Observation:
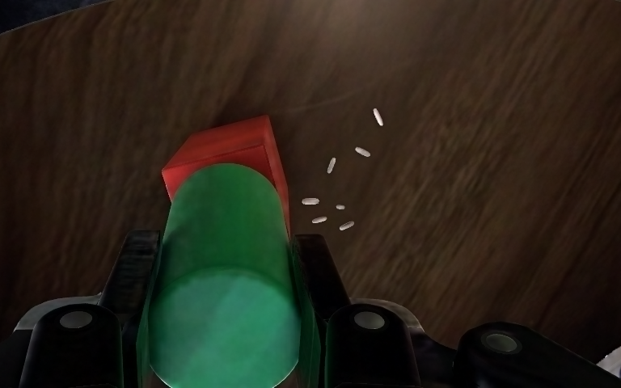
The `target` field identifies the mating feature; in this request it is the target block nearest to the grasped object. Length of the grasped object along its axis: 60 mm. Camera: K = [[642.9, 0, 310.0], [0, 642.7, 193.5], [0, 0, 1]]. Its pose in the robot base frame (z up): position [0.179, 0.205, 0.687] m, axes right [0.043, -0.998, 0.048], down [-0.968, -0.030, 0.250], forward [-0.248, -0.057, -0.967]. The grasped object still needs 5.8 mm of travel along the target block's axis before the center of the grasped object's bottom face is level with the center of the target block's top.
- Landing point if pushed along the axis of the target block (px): [228, 207]
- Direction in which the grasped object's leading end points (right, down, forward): [-0.12, -0.36, 0.93]

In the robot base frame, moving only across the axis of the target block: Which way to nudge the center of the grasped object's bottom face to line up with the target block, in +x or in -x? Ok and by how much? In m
+x, 0.0001 m
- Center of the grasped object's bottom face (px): [227, 213]

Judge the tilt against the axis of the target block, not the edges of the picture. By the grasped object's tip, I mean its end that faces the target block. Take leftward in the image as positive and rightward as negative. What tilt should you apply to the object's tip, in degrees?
-6°

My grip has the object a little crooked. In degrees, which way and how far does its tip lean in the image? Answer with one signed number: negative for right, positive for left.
6°
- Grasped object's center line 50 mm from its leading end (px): [226, 314]

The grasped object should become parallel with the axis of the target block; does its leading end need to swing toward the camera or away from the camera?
Away

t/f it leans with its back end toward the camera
false
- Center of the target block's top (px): [227, 206]
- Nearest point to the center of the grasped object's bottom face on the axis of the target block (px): [225, 212]

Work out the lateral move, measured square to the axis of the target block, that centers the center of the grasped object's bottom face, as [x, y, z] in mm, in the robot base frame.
[0.1, 0.5, 0.0]
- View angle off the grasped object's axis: 23°

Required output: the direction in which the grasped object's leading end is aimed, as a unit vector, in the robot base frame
[0.11, 0.07, -0.99]
